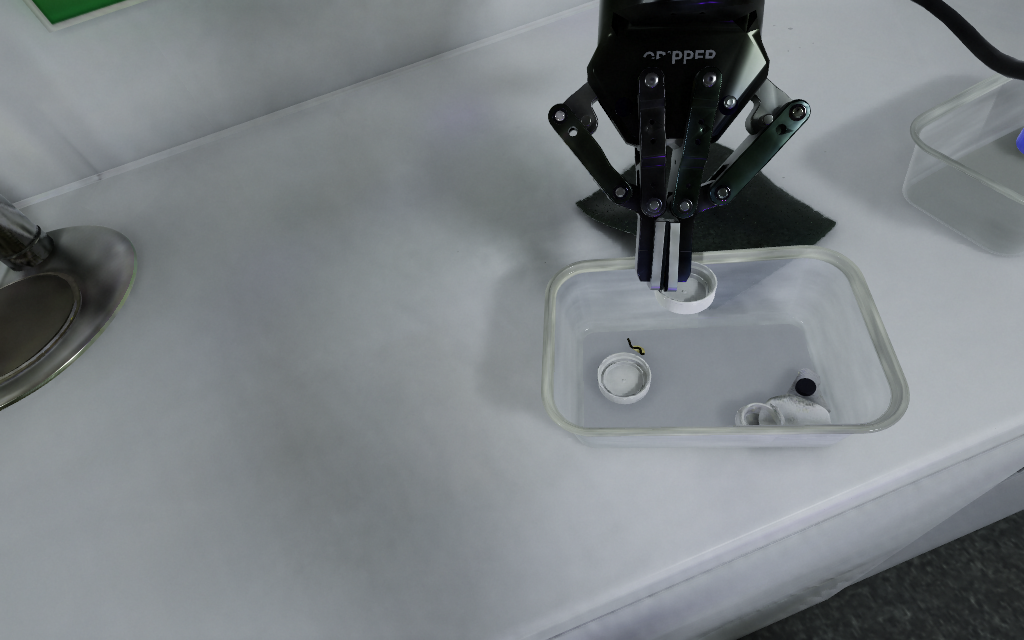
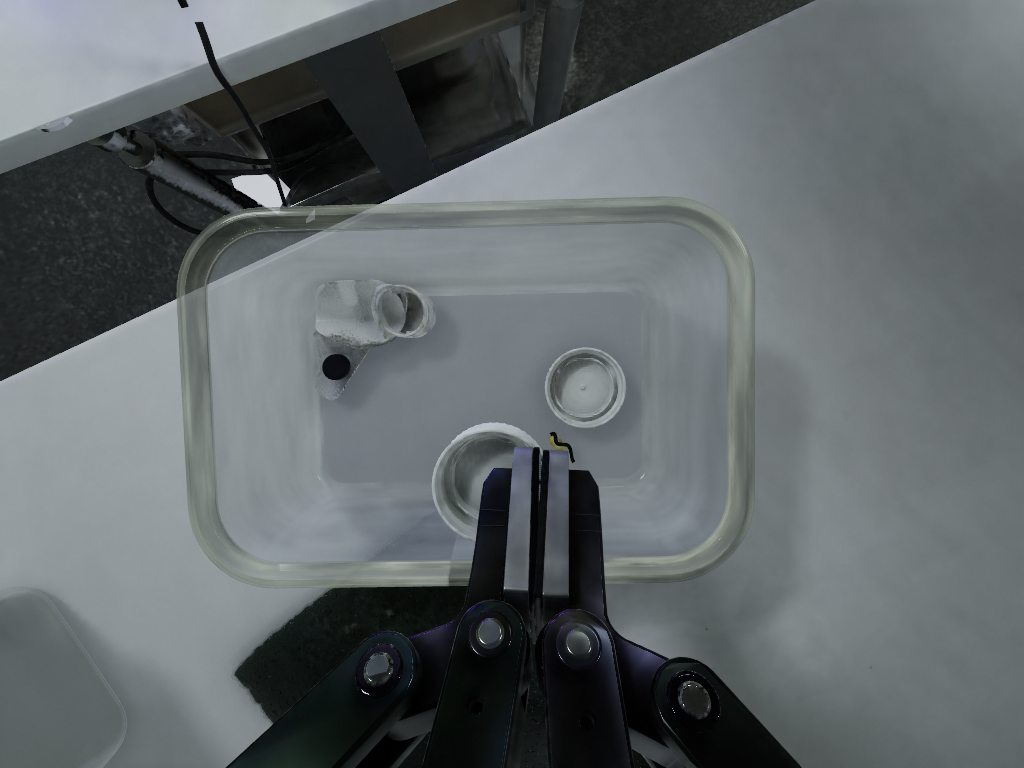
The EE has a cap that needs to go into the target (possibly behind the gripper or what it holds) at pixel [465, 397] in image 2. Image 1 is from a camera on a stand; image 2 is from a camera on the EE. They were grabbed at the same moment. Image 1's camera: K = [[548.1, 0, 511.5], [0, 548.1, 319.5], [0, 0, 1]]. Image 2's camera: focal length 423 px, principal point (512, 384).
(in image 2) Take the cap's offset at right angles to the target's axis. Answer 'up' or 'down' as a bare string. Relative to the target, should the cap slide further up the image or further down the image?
up

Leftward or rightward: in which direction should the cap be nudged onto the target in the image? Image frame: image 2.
Leftward

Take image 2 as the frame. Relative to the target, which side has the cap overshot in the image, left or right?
Right

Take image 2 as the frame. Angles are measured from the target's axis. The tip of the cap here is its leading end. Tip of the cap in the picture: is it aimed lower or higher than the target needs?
higher
